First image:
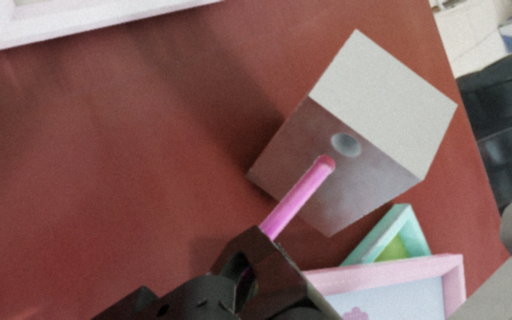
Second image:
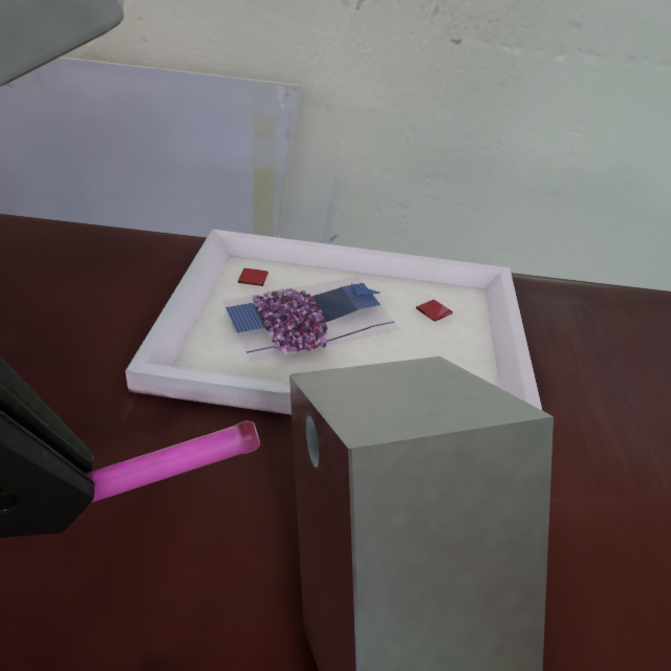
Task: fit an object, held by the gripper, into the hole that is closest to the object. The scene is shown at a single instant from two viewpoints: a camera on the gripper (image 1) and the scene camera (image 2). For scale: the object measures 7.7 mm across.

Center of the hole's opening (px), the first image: (345, 145)
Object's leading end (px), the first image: (328, 159)
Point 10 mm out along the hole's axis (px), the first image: (335, 161)
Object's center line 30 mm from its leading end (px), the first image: (281, 215)
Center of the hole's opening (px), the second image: (312, 441)
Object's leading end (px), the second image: (256, 433)
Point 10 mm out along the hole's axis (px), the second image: (273, 447)
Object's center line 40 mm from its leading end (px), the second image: (99, 484)
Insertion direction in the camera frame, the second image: [0.96, -0.10, 0.27]
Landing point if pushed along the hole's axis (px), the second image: (308, 426)
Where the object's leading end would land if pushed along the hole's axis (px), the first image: (342, 137)

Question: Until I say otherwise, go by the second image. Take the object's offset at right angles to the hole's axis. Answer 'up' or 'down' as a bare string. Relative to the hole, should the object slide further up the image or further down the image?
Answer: down

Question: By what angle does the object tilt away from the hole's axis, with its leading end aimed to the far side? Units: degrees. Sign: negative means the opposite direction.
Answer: -11

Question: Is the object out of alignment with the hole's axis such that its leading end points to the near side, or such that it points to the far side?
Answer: Near side

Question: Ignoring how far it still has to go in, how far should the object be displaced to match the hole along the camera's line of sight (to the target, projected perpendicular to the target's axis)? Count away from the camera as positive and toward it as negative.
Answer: -2 mm

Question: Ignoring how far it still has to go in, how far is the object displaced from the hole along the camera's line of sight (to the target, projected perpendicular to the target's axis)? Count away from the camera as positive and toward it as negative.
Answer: +2 mm

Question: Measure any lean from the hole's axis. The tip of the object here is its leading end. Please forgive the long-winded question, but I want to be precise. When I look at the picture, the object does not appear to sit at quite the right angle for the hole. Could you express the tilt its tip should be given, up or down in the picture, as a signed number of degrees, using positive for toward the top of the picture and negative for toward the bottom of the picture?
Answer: -10°

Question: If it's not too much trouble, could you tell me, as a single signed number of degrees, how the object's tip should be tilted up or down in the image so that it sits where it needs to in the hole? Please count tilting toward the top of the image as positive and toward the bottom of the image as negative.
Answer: -10°

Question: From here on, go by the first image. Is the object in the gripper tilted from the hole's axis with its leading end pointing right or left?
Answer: Right

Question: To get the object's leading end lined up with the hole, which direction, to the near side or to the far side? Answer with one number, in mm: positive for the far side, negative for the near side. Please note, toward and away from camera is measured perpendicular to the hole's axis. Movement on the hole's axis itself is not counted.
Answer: 3

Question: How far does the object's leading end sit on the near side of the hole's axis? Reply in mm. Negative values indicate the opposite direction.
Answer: 3
